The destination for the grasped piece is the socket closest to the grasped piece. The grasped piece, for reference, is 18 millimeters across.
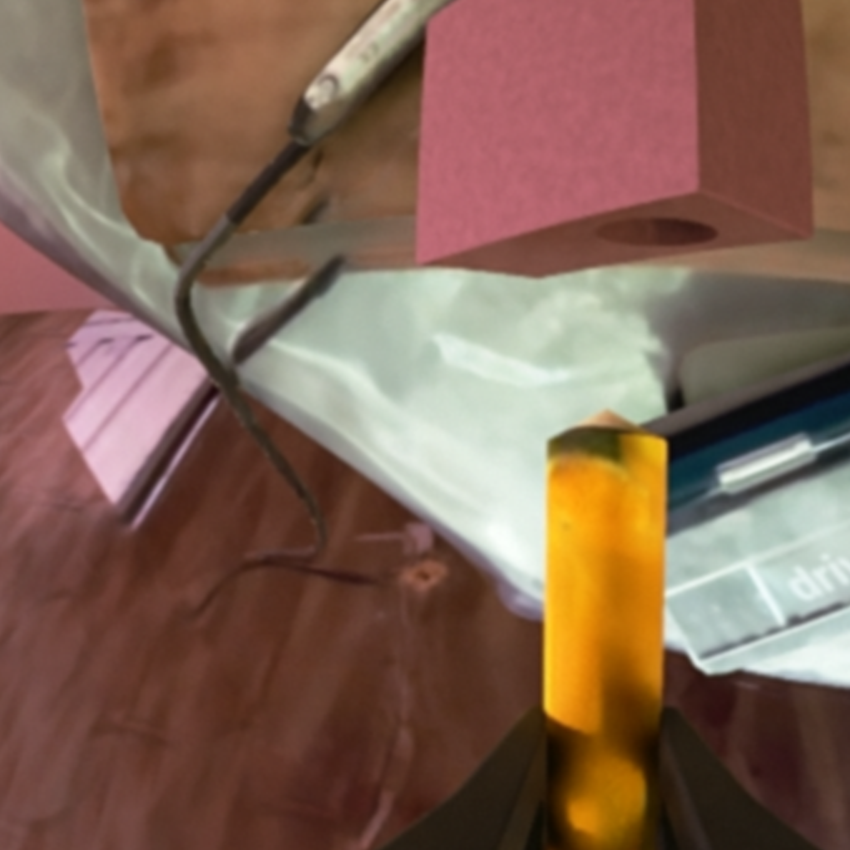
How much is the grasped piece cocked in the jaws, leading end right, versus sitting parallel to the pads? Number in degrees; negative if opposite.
0
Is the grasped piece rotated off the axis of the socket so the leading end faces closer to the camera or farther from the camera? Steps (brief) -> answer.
If it were straight, the grasped piece would be seen about 90° from end-on
It's seen about 79° from end-on
Its tail end leans 90 - 79 = 11° closer to the camera, so its leading end points farther from the camera
Final answer: Farther
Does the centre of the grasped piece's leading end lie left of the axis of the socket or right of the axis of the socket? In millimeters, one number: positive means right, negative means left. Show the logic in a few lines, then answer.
Leading end at (606, 408), socket at (656, 233)
Gap along the axis ≈ 27.6 mm
Pushed straight in, it lands at (608, 232)
Its miss has a component of 48.4 px left
Scale that way ≈ 6.6 px/mm
Offset = 48.4 / 6.6 = 7.3 mm
Final answer: -7.3
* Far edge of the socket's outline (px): (654, 246)
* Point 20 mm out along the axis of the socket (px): (655, 360)
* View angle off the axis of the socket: 76 deg
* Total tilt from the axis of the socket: 11 deg
